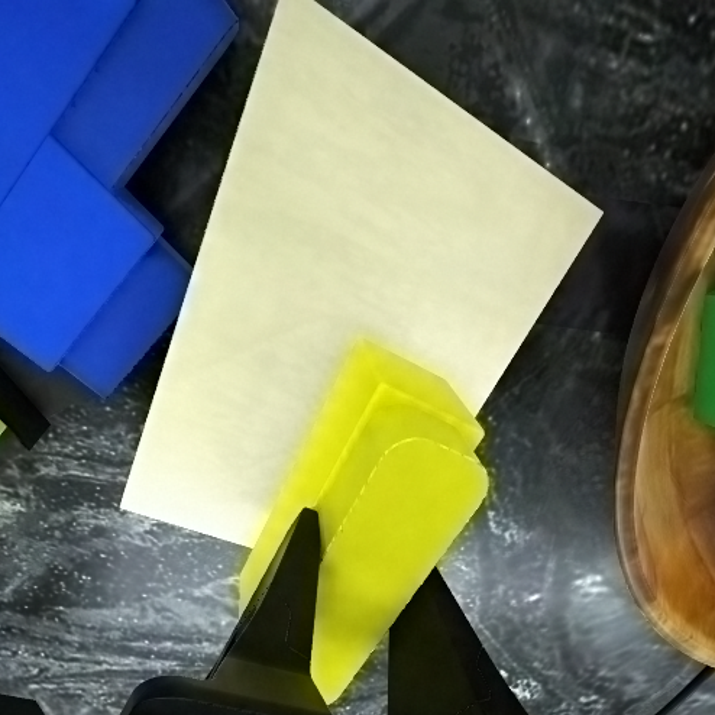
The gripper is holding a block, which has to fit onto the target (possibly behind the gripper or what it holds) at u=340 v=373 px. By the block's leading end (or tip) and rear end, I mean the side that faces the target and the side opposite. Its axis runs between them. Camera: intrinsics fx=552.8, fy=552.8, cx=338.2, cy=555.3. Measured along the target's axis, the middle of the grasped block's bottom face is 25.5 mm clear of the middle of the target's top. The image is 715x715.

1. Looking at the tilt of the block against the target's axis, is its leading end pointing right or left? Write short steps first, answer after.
Leading end at (334, 486)
50 mm back along its center line: (352, 579)
If it were straight, that would be at (361, 576)
The difference has a component of 9.6 px left
At about 3.68 px/mm, that's 9.6 / 3.68 = 2.6 mm
Its rear end leans asin(2.6 / 50) = 3° that way, so its leading end points right
So: right
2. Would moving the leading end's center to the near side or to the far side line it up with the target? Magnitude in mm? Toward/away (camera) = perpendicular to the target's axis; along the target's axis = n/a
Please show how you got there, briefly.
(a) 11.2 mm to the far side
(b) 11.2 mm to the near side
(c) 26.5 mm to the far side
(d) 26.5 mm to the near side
Leading end at (334, 486), target at (340, 373)
Gap along the axis ≈ 25.5 mm
Pushed straight on, it lands at (324, 454)
Its miss has a component of 68.6 px to the far side
Scale that way ≈ 2.59 px/mm
Offset = 68.6 / 2.59 = 26.5 mm
So: d
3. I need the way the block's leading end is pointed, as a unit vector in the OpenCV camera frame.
[-0.11, -0.60, 0.79]
